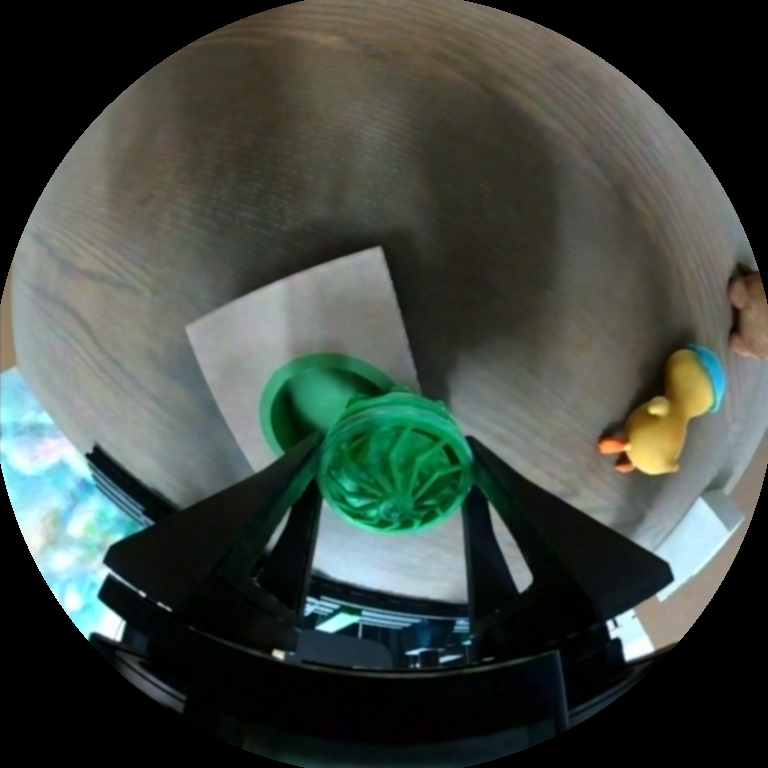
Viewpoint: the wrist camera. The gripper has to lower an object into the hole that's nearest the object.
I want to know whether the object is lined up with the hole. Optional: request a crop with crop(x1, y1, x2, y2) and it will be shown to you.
crop(210, 280, 590, 660)
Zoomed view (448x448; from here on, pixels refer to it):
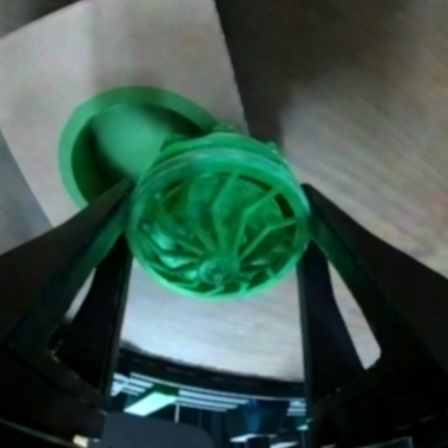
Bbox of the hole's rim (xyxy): [71, 102, 223, 235]
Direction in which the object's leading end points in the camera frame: [0.03, -0.33, 0.94]
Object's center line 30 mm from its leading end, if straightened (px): [217, 262]
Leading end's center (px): [217, 194]
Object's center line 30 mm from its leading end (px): [217, 257]
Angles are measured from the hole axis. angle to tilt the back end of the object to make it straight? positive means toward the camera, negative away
-3°
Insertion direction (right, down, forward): [0.03, -0.39, 0.92]
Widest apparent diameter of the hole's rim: 155 px
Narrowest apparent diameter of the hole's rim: 128 px
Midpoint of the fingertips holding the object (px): [218, 198]
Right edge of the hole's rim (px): [221, 190]
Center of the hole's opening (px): [143, 176]
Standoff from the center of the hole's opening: 1.9 mm
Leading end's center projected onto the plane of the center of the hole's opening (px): [217, 191]
